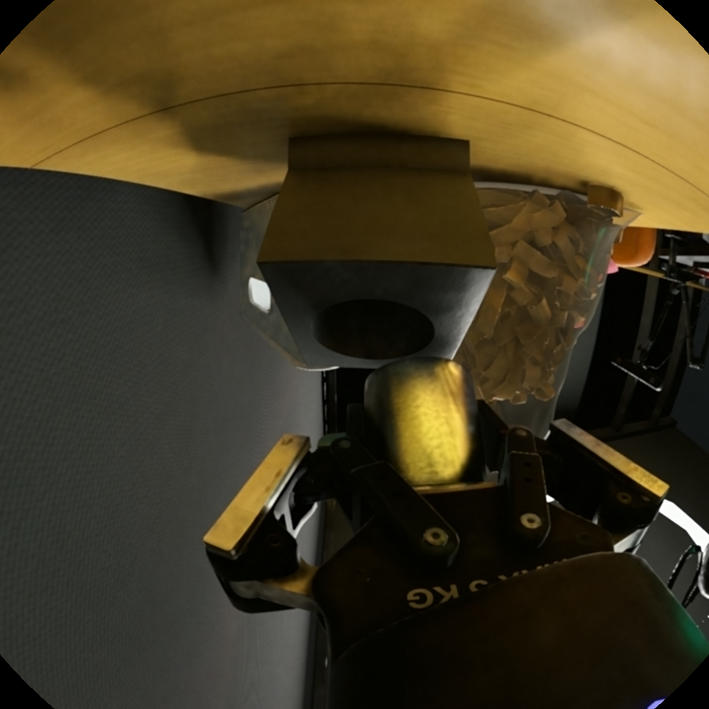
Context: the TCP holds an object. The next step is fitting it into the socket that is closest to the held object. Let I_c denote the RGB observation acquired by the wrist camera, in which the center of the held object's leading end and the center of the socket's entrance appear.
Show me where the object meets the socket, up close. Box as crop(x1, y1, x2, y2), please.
crop(190, 240, 520, 570)
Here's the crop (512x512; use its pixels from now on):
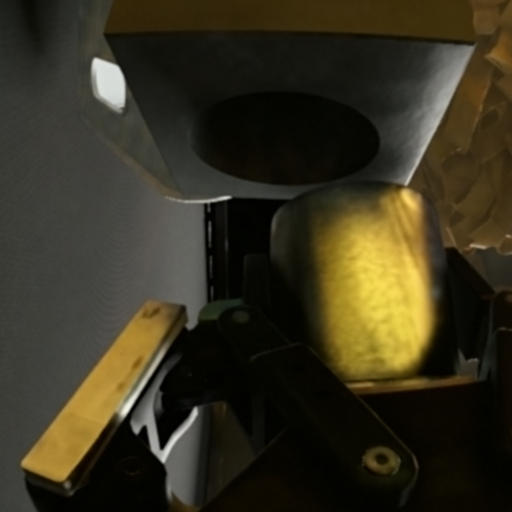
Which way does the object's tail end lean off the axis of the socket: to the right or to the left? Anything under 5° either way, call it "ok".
ok
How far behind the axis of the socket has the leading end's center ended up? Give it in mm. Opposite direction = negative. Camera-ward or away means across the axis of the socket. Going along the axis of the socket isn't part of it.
24.5
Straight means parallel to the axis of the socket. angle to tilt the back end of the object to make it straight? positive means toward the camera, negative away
-4°
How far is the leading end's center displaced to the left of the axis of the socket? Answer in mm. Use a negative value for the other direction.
-23.2
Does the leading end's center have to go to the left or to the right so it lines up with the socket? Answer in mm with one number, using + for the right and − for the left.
-23.2
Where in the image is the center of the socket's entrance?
(283, 146)
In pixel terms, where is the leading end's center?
(354, 217)
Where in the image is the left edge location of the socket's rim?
(188, 146)
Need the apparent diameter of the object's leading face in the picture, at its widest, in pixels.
161 px
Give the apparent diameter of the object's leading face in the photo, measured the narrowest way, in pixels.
68 px
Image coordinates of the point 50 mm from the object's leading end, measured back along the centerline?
(362, 364)
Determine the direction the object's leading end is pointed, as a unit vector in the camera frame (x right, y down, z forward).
[0.01, -0.88, 0.48]
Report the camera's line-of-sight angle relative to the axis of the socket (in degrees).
62°
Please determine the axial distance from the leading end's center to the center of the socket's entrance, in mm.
13.9 mm
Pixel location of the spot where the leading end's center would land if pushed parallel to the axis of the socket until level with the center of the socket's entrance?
(353, 179)
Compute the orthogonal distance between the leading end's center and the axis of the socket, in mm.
33.7 mm
